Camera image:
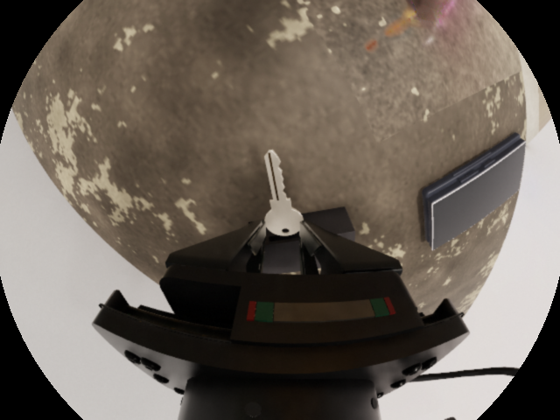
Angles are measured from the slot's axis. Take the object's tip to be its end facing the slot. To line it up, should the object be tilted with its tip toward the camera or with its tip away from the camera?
Tilt it 3° with its tip toward the camera.
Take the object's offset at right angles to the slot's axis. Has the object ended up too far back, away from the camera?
No
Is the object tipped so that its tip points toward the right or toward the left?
Its tip points toward the left.
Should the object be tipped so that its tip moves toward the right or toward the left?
Its tip should move toward the right.
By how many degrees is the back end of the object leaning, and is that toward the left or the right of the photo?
2°, toward the right.
